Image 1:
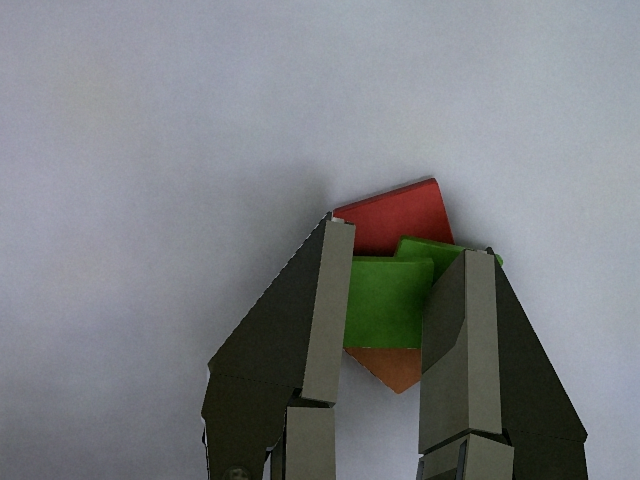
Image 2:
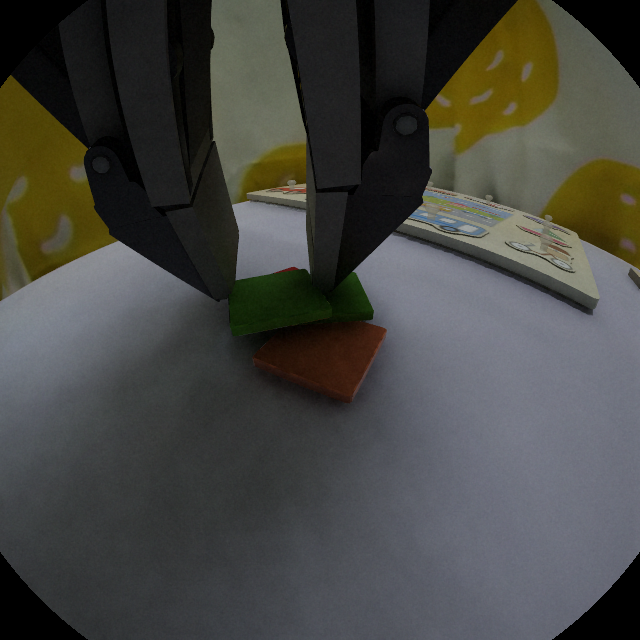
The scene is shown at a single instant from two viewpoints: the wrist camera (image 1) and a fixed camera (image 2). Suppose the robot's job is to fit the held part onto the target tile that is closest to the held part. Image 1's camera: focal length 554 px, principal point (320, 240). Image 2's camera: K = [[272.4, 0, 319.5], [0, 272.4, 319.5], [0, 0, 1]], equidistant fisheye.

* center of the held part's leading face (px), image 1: (376, 300)
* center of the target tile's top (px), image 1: (436, 293)
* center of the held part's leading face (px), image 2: (274, 302)
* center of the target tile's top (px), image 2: (322, 290)
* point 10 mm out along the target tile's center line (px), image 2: (322, 260)
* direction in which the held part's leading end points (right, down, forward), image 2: [0.02, 0.82, 0.58]
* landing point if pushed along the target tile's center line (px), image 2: (274, 302)
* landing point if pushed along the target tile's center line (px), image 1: (375, 299)

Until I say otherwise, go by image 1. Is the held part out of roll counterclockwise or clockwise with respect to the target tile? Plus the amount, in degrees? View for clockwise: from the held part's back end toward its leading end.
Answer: counterclockwise, 12.4°

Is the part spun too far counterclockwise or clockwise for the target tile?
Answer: Counterclockwise

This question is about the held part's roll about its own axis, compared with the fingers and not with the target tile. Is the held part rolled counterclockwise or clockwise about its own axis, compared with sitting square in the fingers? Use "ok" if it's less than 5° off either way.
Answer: counterclockwise

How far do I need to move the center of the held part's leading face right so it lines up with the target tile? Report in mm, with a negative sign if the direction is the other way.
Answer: 15.0

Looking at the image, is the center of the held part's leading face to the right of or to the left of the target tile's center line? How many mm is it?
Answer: left, 15.0 mm
